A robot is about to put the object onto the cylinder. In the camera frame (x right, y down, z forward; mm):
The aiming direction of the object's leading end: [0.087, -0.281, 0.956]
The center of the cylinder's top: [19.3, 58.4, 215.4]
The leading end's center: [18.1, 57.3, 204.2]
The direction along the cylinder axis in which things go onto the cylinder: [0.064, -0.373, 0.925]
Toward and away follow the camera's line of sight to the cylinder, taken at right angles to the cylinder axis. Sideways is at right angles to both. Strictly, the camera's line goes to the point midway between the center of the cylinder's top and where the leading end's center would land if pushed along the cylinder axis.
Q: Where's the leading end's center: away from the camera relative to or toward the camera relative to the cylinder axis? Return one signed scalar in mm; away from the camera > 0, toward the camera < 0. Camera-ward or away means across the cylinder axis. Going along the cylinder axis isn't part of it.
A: -5
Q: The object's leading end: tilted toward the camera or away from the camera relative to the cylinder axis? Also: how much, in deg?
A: 6° away
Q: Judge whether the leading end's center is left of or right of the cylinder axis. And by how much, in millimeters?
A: 0 mm
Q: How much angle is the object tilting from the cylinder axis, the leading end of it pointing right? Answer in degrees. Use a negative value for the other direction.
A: 1
